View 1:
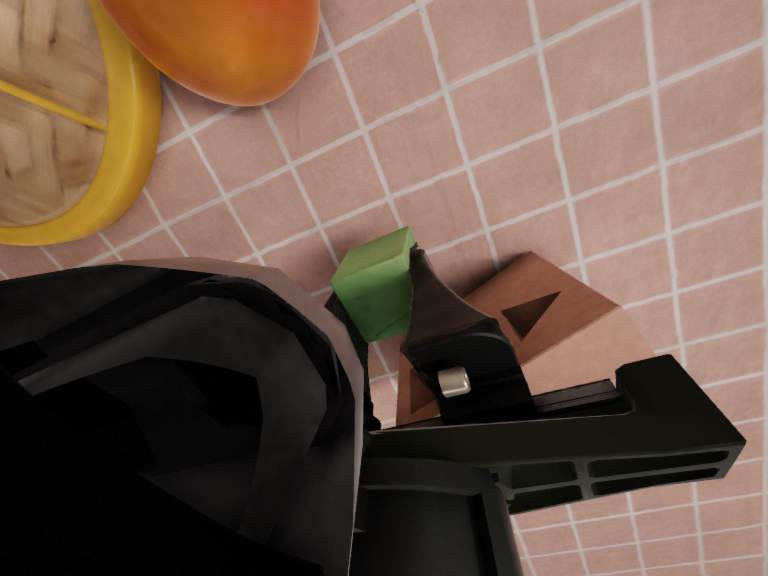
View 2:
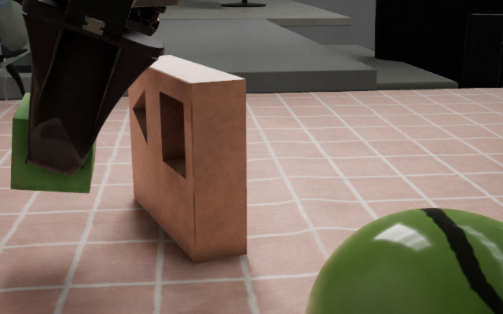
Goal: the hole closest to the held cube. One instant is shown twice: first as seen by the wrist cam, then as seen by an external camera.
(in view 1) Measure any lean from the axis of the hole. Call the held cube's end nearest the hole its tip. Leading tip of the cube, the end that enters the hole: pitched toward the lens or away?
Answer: Away

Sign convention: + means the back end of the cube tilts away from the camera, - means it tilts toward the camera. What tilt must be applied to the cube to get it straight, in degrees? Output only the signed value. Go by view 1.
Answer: +13

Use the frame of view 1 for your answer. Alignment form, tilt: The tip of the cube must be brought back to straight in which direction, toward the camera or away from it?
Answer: The tip must be brought back 13° toward the camera.

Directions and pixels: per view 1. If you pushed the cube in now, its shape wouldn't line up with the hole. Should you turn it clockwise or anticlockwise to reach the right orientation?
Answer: Turn it anticlockwise.

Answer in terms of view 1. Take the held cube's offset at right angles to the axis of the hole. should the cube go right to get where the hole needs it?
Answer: no

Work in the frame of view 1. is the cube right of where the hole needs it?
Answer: yes

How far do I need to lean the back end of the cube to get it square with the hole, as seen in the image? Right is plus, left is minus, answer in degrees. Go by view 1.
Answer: -12°

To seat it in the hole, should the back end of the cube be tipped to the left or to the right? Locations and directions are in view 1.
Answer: left

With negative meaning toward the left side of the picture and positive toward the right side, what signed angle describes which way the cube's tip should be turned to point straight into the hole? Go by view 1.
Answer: +12°
